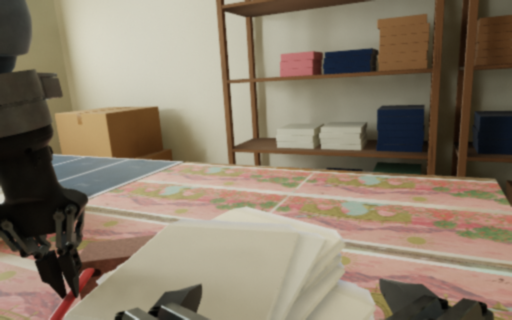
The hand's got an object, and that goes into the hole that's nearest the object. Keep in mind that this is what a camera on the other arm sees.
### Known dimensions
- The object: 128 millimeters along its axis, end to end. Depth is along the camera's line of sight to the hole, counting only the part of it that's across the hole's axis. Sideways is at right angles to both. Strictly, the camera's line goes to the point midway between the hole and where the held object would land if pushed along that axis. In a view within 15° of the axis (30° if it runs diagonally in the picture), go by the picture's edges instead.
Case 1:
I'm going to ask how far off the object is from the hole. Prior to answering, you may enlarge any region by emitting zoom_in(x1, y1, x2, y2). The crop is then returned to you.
zoom_in(40, 220, 140, 320)
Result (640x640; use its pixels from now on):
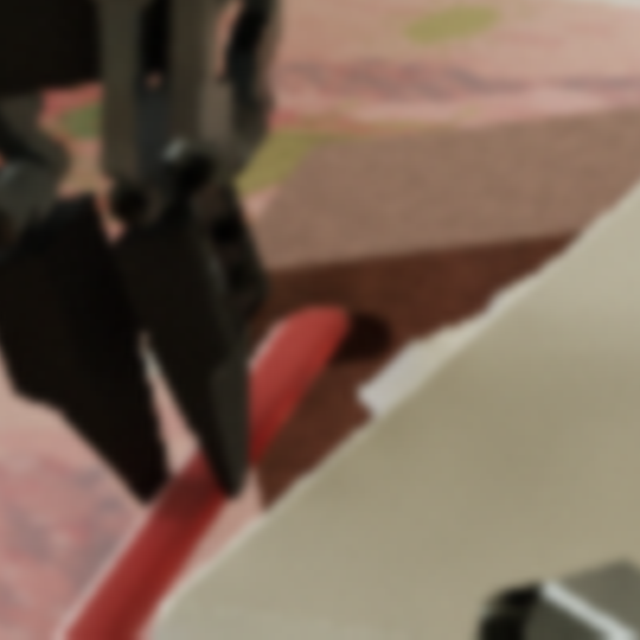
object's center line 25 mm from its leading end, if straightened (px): (279, 378)
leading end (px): (322, 313)

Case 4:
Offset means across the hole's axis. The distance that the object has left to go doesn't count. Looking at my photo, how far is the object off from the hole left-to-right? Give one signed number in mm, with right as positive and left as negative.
-6.7 mm

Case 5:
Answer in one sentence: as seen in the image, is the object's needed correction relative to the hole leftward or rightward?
Its needed correction is rightward.
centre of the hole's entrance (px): (344, 339)

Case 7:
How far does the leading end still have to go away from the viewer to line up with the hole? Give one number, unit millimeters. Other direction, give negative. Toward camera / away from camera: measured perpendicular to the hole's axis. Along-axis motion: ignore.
9.9
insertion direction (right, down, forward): [-0.11, -0.22, 0.97]
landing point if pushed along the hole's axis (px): (339, 288)
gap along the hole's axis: 10.4 mm
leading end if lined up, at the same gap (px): (328, 365)

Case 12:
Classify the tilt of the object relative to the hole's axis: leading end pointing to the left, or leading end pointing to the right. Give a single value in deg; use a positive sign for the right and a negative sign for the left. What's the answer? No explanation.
1

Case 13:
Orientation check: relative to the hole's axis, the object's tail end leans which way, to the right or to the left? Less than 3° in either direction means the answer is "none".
none
